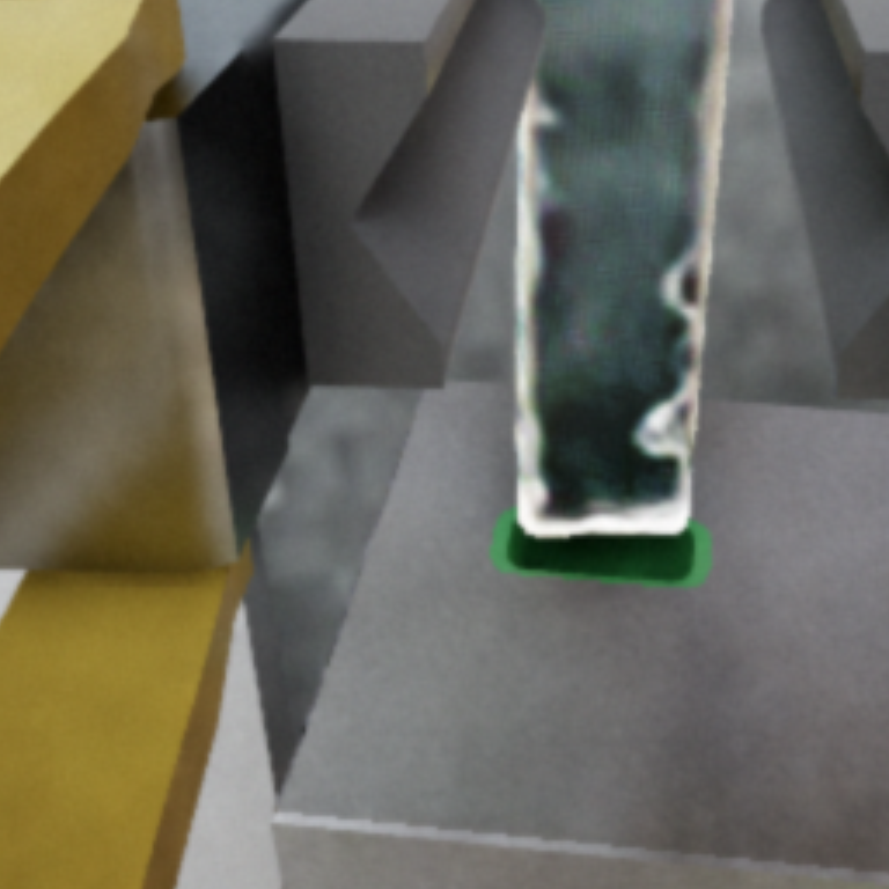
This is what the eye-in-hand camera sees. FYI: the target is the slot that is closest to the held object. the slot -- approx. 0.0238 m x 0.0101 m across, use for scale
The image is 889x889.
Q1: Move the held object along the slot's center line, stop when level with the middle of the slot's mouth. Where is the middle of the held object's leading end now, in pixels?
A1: x=603, y=533
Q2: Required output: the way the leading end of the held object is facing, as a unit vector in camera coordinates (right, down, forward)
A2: [-0.03, 0.87, 0.49]
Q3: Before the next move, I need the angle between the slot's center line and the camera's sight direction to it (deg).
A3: 43.8
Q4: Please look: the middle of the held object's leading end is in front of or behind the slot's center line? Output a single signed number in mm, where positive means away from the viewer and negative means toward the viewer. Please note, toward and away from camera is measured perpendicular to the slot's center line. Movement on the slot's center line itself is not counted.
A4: 2.0
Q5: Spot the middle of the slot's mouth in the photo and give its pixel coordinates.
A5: x=601, y=545
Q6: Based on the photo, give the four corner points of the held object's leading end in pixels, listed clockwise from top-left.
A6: x=521, y=501, x=682, y=499, x=687, y=541, x=520, y=543
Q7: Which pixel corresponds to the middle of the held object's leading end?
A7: x=603, y=521
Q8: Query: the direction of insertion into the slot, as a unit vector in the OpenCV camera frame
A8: [-0.02, 0.86, 0.50]
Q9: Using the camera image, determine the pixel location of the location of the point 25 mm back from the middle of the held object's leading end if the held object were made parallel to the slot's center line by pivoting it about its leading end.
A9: x=605, y=367
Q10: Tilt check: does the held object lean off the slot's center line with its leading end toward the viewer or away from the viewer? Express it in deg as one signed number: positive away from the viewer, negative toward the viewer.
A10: -0.7
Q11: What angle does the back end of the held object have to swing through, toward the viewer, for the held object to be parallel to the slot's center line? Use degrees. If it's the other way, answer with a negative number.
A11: 0.7
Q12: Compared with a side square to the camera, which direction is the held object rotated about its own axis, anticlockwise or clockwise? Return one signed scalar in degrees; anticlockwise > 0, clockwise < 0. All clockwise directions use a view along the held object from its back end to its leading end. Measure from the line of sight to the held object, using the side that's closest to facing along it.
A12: 3.4
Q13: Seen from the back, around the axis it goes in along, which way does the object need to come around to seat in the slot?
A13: Clockwise
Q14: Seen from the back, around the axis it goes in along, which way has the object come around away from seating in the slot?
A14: Counterclockwise
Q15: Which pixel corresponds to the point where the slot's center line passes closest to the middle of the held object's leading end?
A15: x=601, y=532
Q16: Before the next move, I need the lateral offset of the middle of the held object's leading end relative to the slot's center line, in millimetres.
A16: 2.0
